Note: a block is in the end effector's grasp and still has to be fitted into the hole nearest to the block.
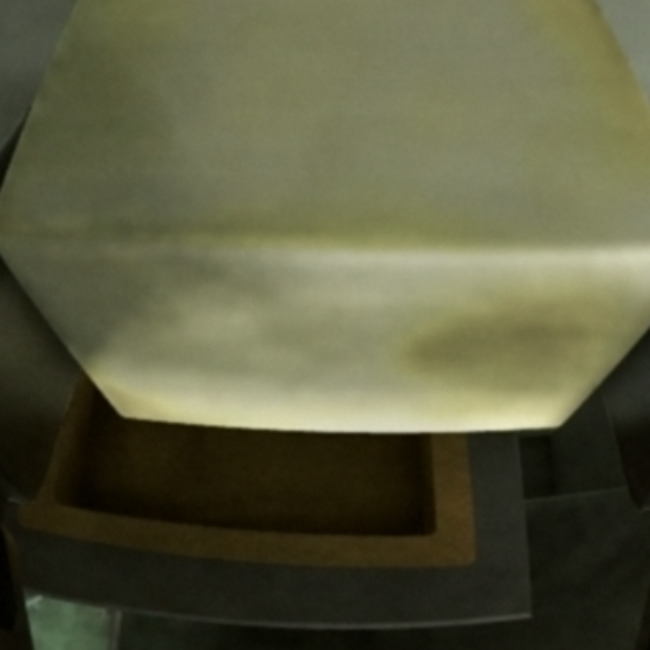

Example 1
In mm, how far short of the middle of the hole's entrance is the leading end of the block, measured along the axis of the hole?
21.6 mm

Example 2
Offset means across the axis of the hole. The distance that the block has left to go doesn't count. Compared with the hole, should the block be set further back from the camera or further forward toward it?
Further forward

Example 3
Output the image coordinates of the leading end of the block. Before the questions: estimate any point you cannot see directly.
[338, 269]

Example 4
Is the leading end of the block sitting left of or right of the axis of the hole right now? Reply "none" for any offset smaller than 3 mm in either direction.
right

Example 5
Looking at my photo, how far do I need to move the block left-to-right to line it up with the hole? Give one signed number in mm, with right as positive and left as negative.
-14.2 mm

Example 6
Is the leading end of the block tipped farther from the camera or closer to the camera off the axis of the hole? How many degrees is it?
farther, 1°

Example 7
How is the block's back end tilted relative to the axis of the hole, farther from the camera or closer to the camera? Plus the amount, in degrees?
closer, 1°

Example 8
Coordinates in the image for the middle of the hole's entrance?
[246, 378]

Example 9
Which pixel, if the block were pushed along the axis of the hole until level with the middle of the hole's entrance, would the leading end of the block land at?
[333, 339]

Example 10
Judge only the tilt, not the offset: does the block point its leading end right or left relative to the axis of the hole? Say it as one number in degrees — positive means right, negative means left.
1

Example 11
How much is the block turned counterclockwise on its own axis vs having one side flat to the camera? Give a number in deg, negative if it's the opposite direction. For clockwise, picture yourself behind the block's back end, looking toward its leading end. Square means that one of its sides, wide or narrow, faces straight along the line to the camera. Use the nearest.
3

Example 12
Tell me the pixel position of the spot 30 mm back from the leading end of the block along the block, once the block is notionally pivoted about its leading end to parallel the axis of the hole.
[349, 102]

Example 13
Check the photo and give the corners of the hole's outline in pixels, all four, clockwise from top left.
[103, 242], [419, 251], [436, 534], [46, 508]
